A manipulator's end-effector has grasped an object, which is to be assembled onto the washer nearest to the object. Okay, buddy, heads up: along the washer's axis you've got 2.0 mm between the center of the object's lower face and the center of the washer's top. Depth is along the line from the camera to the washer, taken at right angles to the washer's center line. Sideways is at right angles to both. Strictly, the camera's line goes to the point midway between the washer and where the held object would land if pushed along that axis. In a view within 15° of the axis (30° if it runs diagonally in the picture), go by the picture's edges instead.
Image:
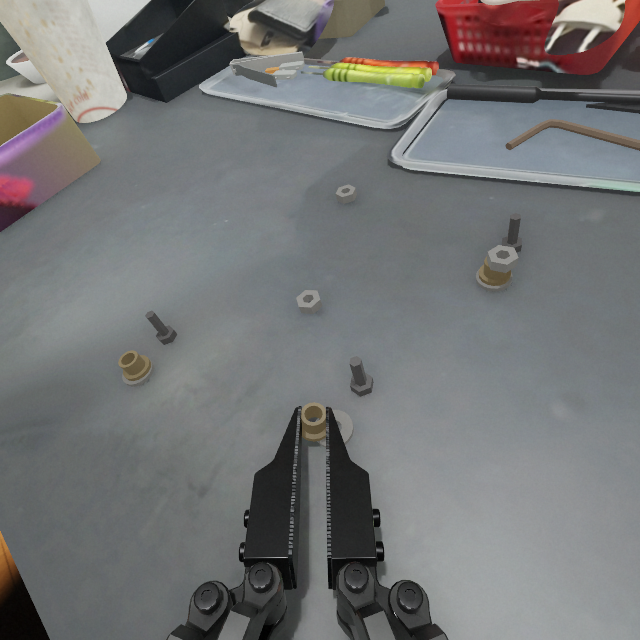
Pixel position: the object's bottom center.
(314, 425)
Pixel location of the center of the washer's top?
(333, 427)
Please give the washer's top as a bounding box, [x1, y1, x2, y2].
[313, 409, 352, 447]
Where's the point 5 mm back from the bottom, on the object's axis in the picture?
(313, 418)
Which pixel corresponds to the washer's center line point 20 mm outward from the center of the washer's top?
(321, 403)
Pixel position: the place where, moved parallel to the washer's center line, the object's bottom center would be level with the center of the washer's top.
(315, 427)
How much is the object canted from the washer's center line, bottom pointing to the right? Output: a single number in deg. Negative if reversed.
-11
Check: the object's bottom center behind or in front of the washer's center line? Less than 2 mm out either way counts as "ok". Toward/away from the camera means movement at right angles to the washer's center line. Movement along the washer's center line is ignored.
Behind
